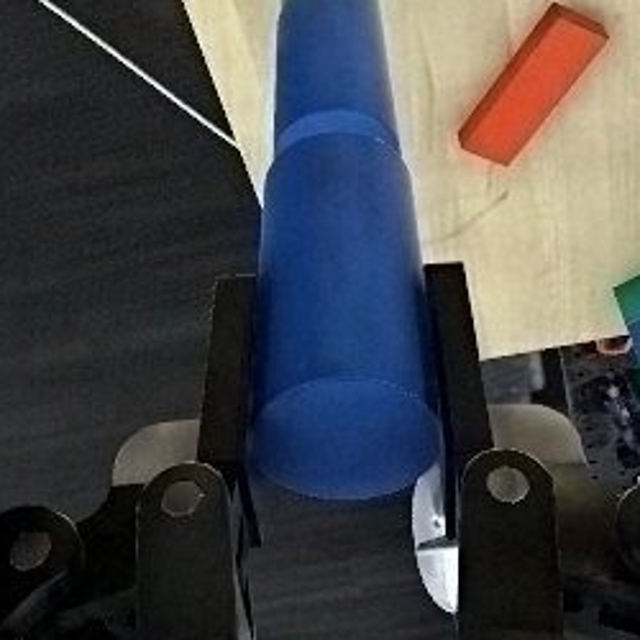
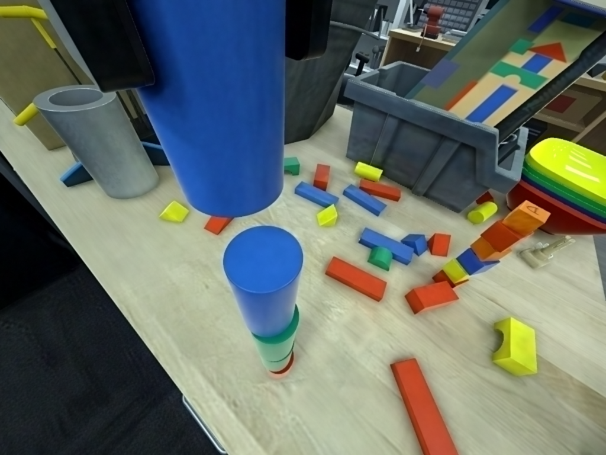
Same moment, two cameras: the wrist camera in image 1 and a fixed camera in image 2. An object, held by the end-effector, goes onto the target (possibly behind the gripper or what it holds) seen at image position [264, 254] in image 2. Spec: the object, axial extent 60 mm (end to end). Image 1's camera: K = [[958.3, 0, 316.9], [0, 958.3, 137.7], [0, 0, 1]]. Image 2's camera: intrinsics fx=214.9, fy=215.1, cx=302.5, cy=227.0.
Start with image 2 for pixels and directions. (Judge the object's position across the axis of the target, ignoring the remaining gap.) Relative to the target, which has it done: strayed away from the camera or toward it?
away
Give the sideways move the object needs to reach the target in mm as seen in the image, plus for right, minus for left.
+6 mm
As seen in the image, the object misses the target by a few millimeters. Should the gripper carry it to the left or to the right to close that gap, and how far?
To the right, 6 mm
